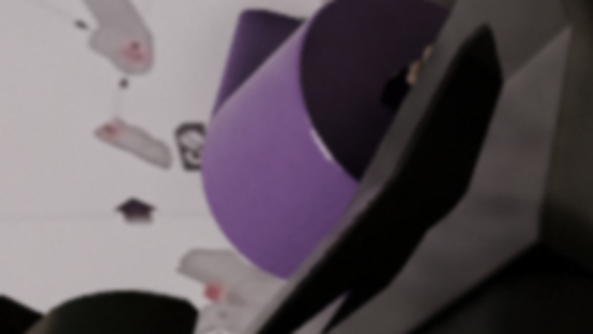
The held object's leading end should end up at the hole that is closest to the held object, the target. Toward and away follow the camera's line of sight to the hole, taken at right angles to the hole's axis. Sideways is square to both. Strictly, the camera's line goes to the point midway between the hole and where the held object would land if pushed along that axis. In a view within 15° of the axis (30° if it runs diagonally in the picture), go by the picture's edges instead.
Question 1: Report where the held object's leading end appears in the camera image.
(431, 75)

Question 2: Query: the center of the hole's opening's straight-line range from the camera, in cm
17.7 cm

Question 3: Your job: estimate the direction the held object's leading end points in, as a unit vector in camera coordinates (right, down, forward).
[-0.60, 0.35, 0.73]

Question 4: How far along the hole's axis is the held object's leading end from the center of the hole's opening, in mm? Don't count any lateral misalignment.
2.3 mm

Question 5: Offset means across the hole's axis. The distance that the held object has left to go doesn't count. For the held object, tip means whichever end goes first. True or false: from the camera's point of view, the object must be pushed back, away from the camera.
False
